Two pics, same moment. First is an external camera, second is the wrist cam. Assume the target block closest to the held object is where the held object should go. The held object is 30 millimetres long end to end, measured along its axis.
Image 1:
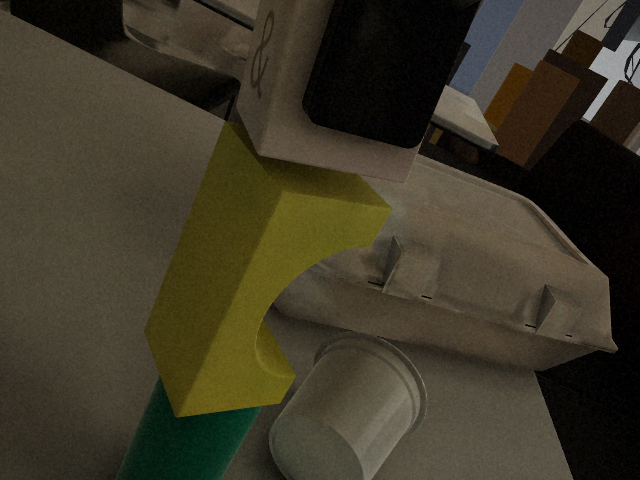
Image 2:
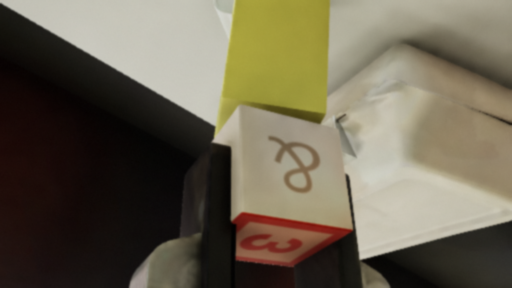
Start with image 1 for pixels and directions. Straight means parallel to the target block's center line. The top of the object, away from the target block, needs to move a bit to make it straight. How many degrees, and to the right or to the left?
9° to the right
